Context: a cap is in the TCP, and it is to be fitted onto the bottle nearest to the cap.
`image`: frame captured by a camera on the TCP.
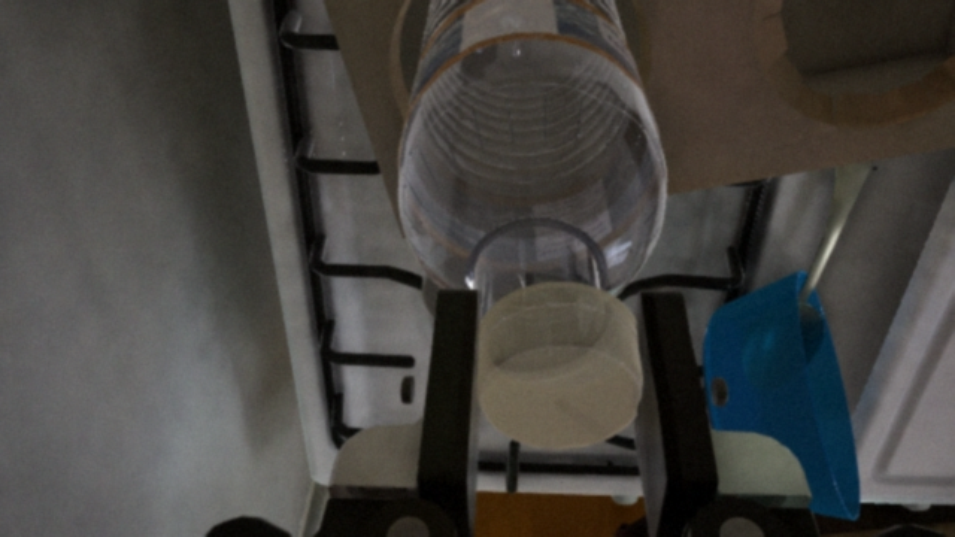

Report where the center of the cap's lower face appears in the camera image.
(557, 341)

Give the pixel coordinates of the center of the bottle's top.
(537, 313)

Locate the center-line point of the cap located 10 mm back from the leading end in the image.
(559, 386)

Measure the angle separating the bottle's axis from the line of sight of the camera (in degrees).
38.9

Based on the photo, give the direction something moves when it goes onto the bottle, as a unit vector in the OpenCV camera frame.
[0.03, -0.58, 0.81]

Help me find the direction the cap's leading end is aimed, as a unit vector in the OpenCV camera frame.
[0.03, -0.66, 0.75]

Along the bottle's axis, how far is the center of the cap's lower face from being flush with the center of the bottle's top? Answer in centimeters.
1.34 cm

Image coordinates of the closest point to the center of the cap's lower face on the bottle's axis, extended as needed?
(540, 362)

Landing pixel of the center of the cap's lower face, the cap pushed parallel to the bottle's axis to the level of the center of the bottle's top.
(553, 293)

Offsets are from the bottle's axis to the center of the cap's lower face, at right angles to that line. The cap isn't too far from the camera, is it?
No, it isn't.

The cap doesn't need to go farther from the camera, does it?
Yes, it does.

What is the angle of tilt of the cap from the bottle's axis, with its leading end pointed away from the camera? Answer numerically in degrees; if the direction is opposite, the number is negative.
-5.5

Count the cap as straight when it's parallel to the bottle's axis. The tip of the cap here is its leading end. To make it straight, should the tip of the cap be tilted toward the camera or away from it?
The tip should be tilted 5.5° away from the camera.

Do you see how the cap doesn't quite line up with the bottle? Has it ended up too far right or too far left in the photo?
It's ended up too far right.

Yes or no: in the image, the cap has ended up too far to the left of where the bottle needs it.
No
